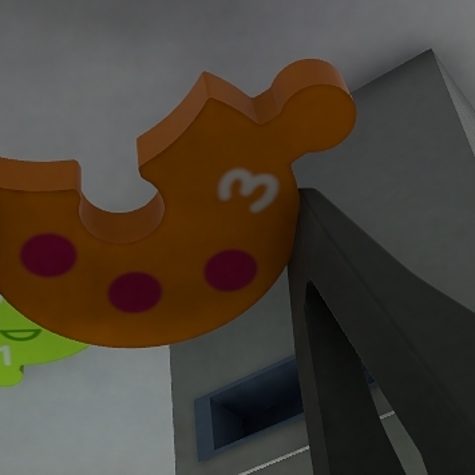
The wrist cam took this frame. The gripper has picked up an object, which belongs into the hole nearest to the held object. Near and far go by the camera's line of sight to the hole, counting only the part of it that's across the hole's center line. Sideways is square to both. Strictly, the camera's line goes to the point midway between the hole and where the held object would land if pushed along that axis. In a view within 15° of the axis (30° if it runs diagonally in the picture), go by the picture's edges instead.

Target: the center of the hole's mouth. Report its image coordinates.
(309, 380)

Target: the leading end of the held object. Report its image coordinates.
(220, 309)

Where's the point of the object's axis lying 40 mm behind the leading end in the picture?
(79, 144)

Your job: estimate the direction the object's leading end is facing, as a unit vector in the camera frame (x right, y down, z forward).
[0.52, 0.69, 0.51]

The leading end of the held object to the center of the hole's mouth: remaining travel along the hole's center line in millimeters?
31 mm

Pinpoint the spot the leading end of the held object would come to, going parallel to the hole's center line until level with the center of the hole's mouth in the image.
(314, 384)

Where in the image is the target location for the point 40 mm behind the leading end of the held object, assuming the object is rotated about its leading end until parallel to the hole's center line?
(58, 180)

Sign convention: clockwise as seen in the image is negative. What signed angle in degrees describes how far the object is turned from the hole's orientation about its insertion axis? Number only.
8

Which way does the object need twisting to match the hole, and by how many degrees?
Clockwise, 8°

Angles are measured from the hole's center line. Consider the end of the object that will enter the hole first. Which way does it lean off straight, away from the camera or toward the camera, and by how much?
Toward the camera, 4°

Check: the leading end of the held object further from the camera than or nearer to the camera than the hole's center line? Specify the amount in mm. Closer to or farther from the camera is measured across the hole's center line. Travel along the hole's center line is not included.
nearer, 2 mm

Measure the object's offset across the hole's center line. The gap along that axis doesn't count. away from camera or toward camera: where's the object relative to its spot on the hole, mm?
toward camera, 2 mm

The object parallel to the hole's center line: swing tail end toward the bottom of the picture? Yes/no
yes
